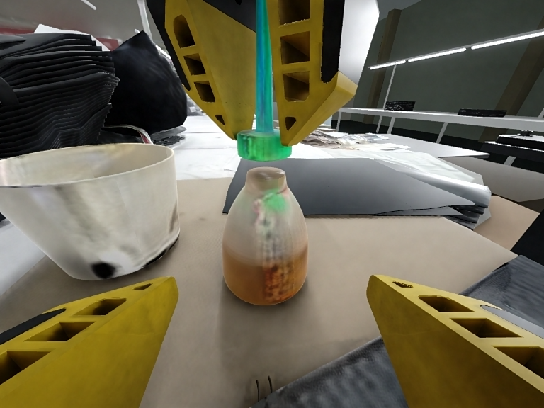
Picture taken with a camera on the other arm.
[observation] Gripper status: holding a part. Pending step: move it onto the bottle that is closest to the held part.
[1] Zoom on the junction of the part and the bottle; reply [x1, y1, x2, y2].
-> [100, 0, 380, 280]
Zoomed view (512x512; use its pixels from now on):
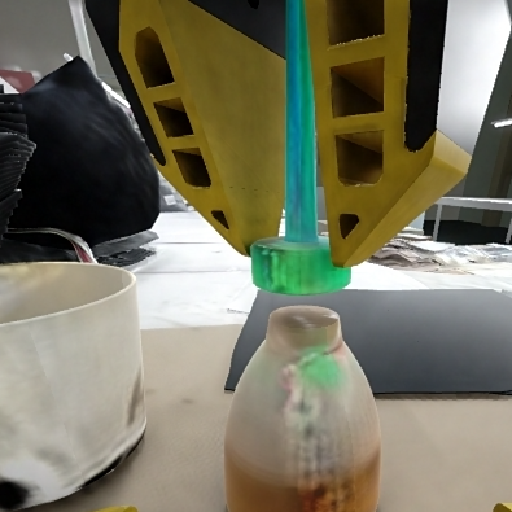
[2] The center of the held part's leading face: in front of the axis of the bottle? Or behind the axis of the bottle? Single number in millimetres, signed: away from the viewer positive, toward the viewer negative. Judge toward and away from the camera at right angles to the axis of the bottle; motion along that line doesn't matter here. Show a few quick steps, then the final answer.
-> Bottom at (302, 282), bottle at (304, 315)
Gap along the axis ≈ 12.0 mm
Pushed straight on, it lands at (301, 317)
Its miss has a component of 1.3 px toward the viewer
Scale that way ≈ 0.97 px/mm
Offset = 1.3 / 0.97 = 1.3 mm
Answer: -1.3
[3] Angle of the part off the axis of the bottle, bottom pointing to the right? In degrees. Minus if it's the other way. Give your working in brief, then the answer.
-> Bottom at (302, 282)
50 mm back along its center line: (298, 86)
If it were straight, that would be at (303, 87)
The difference has a component of 4.5 px to the left
At about 3.9 px/mm, that's 4.5 / 3.9 = 1.2 mm
Its upper end leans asin(1.2 / 50) = 1° that way, so its bottom points to the right
Answer: 1
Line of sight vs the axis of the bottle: 71°
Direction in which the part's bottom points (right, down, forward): [0.00, 0.87, 0.49]
